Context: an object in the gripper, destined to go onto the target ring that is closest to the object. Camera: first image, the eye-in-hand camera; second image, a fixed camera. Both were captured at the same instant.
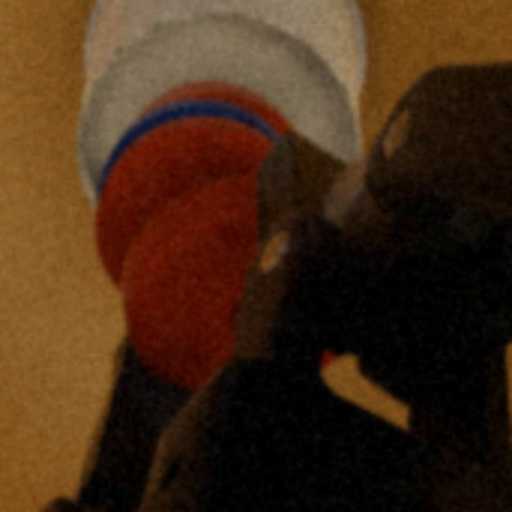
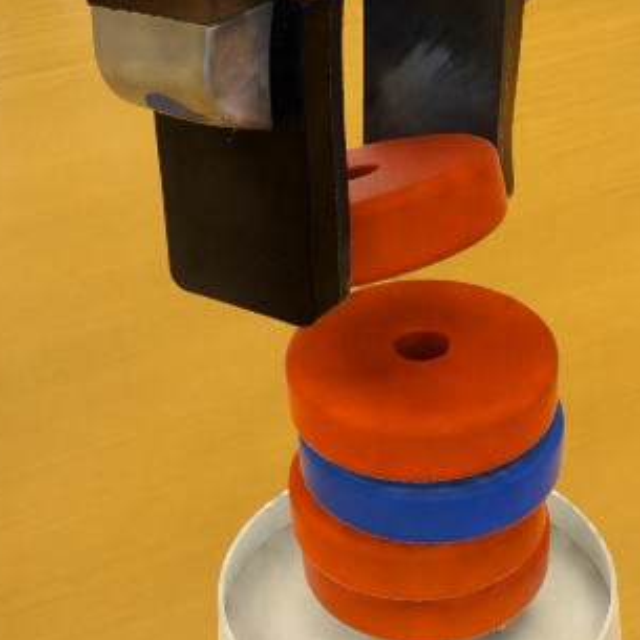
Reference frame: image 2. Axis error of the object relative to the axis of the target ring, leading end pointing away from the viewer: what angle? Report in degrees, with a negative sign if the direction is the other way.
-15
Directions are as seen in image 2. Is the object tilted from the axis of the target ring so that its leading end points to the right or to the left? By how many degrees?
12 deg right
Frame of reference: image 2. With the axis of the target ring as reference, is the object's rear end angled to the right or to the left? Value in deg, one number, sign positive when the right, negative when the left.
-12
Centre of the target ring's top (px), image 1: [203, 235]
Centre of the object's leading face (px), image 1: [241, 273]
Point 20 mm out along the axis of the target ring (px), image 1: [198, 284]
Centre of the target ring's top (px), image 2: [420, 344]
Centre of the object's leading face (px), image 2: [368, 247]
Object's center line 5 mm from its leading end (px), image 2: [359, 210]
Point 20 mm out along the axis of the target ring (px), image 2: [417, 213]
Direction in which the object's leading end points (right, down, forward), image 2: [0.23, 0.91, 0.35]
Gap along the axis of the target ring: 15.4 mm
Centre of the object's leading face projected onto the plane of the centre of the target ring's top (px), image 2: [373, 345]
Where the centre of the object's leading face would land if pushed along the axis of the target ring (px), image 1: [241, 236]
